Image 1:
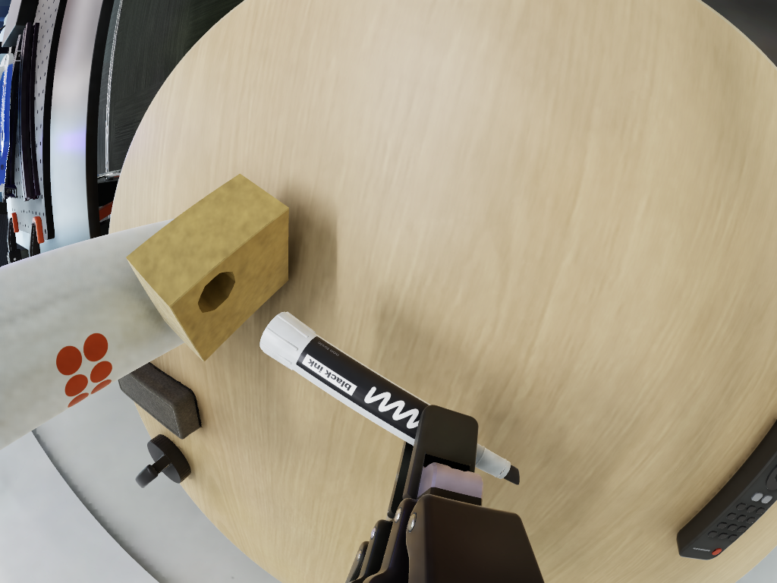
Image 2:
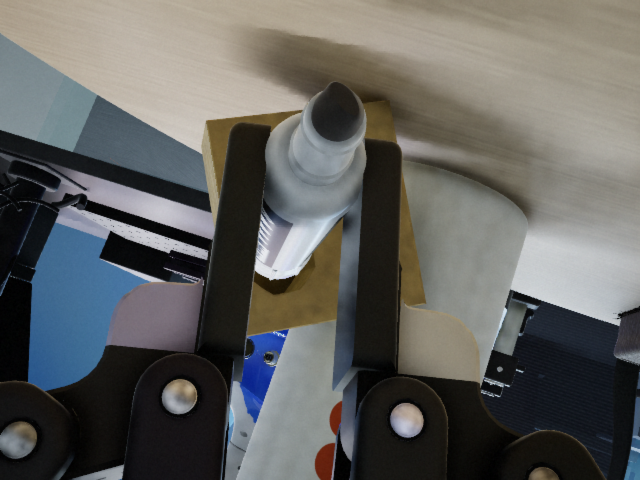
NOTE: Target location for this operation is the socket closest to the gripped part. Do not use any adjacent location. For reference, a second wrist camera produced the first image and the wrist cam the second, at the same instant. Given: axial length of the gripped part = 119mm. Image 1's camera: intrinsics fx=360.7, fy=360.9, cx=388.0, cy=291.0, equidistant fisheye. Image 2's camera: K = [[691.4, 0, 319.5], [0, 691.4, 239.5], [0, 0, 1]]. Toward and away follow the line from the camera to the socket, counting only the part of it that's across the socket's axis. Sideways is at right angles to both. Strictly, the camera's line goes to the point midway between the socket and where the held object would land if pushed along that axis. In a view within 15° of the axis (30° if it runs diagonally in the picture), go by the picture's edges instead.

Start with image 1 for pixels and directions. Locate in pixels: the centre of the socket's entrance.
(217, 292)
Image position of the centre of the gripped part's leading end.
(273, 330)
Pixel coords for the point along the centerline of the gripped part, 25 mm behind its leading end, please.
(322, 363)
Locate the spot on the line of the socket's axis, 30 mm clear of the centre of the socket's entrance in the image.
(262, 332)
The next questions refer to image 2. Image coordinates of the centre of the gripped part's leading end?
(277, 246)
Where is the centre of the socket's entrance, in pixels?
(280, 259)
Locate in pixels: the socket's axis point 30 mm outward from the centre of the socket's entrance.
(296, 251)
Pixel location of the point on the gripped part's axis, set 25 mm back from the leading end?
(284, 231)
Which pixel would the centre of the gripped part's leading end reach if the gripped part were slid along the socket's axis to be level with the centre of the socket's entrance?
(261, 256)
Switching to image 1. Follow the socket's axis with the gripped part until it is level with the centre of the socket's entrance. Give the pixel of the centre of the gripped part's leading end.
(218, 282)
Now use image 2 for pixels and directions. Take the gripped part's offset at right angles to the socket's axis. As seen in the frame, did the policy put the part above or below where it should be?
Above
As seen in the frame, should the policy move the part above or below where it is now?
Below
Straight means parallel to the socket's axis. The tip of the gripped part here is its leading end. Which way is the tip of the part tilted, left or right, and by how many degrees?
Right, 5 degrees
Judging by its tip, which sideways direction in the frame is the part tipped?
Right
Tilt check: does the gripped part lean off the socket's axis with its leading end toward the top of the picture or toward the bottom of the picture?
down
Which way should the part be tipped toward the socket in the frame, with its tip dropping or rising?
rising
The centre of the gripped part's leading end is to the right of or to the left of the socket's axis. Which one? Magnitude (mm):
left, 6.6 mm
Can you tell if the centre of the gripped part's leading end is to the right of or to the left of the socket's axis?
left
